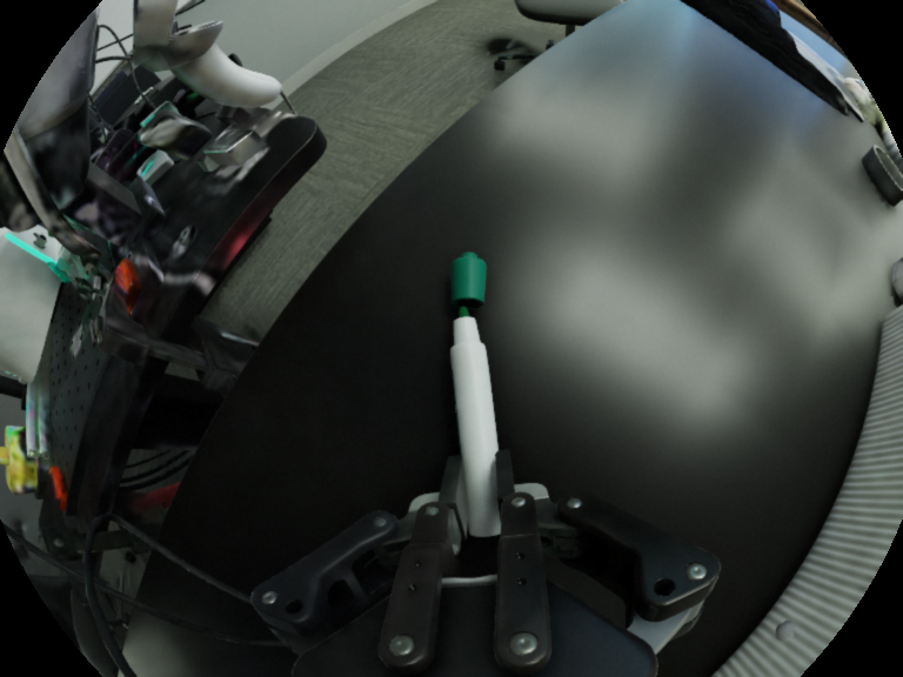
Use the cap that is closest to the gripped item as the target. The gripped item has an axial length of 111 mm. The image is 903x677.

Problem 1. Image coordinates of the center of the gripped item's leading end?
(462, 307)

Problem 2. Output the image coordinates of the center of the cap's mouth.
(467, 303)

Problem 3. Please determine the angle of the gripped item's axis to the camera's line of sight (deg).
69°

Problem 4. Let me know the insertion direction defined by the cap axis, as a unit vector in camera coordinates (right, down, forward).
[0.06, -0.97, 0.25]

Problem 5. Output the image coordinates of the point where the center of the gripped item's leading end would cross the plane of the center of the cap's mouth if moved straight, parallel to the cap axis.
(463, 302)

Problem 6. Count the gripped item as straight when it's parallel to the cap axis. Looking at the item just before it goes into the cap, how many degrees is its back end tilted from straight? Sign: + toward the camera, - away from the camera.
+2°

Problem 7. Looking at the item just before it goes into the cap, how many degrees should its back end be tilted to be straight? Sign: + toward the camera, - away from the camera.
-2°

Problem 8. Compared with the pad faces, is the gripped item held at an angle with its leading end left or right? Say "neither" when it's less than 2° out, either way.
neither

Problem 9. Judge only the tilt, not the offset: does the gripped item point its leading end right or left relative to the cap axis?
Left

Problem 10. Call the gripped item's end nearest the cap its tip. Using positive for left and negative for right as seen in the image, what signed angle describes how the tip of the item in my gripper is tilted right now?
9°

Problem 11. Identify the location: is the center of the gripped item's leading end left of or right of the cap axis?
Left

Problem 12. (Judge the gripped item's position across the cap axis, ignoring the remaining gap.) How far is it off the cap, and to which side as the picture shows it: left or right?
2.4 mm to the left

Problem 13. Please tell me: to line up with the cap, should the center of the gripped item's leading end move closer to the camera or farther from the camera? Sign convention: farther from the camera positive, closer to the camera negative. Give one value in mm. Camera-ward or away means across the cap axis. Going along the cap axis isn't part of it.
1.4

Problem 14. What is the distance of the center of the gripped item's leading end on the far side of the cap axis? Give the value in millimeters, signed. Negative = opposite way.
-1.4
